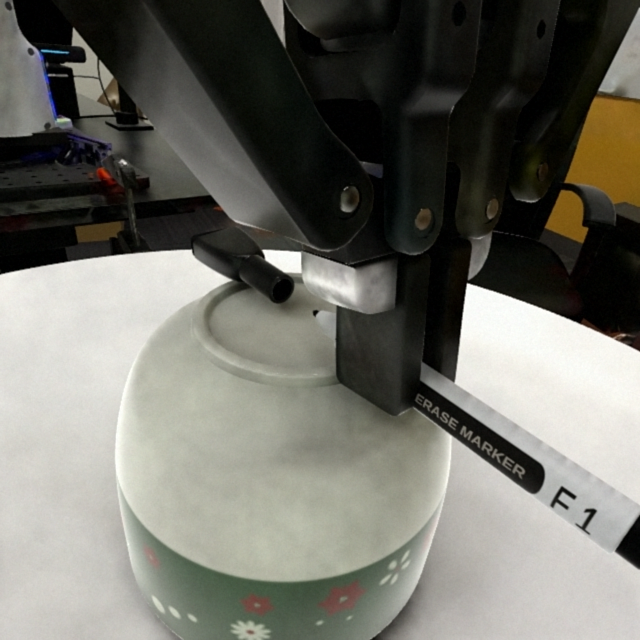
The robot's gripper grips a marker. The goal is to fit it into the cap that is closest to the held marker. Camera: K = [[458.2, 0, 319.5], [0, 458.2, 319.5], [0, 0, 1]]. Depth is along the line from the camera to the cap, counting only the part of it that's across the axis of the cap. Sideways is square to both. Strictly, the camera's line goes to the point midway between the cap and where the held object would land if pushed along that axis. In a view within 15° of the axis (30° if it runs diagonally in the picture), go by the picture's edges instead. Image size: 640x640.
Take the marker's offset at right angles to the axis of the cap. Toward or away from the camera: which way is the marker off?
Toward the camera
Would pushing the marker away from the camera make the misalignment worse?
No
